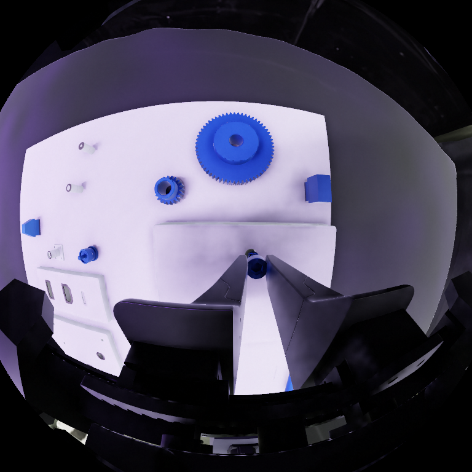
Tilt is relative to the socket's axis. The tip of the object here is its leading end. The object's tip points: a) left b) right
b
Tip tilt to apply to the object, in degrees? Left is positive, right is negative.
+6°
